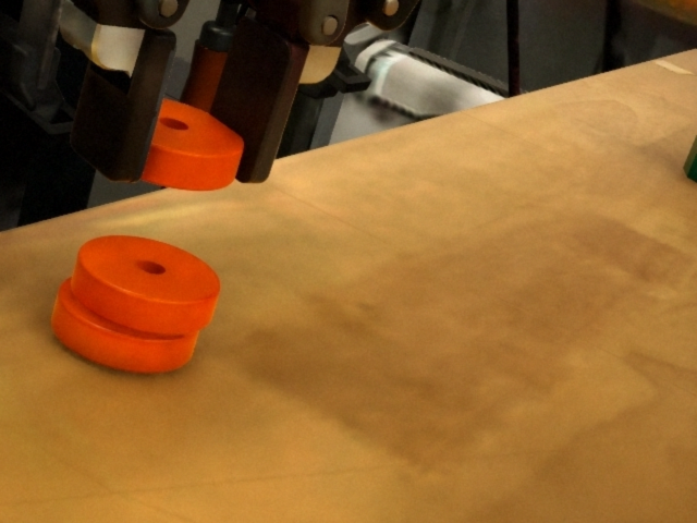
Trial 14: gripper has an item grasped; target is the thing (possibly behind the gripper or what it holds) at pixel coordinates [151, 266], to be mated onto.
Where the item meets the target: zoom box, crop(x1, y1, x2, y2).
crop(0, 40, 270, 310)
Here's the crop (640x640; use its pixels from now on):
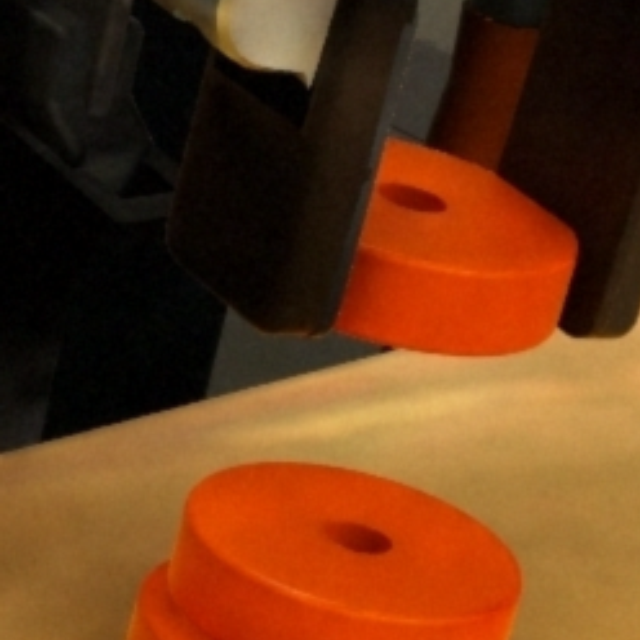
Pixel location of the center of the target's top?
[358, 536]
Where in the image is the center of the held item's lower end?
[383, 285]
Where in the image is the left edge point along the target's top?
[187, 490]
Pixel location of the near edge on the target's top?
[340, 606]
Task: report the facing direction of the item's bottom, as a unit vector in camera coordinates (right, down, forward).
[-0.30, 0.88, 0.37]
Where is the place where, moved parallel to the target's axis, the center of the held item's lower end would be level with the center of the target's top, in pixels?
[320, 520]
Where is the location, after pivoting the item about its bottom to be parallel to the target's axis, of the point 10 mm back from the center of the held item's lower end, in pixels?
[407, 196]
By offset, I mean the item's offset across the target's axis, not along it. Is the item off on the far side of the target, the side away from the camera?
Yes
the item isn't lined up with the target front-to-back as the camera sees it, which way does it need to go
forward, toward the camera
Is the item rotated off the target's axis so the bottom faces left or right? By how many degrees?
0 deg
